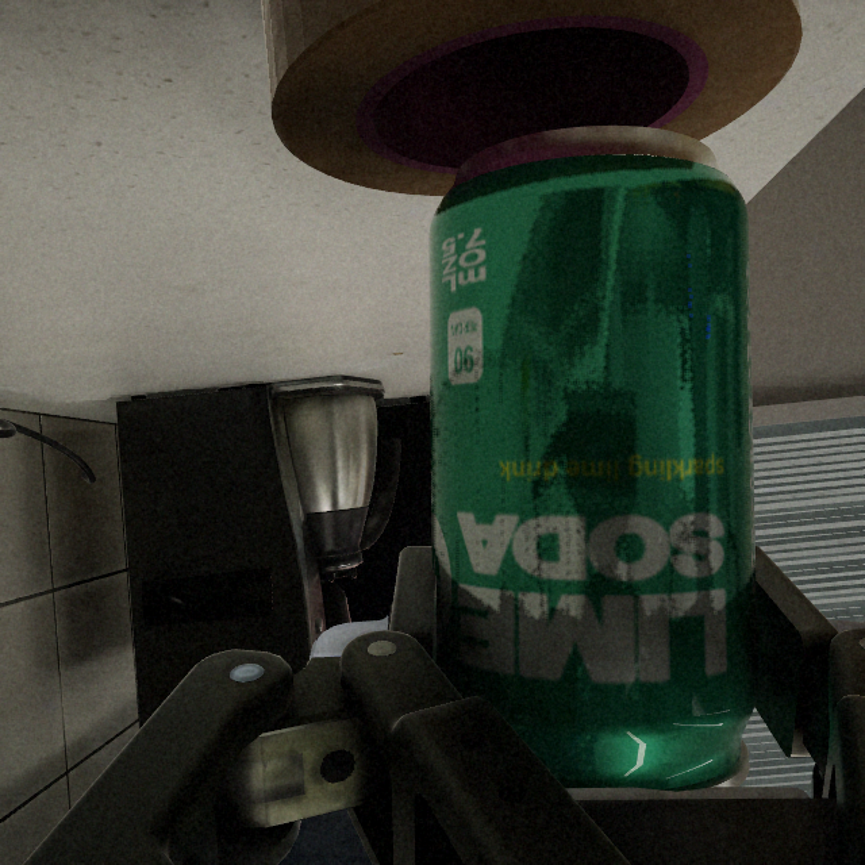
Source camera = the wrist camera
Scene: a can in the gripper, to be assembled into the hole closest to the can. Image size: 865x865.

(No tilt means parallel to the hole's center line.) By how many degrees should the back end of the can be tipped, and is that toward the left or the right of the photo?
5.3°, toward the right.
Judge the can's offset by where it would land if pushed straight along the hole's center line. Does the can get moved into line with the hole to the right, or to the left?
left
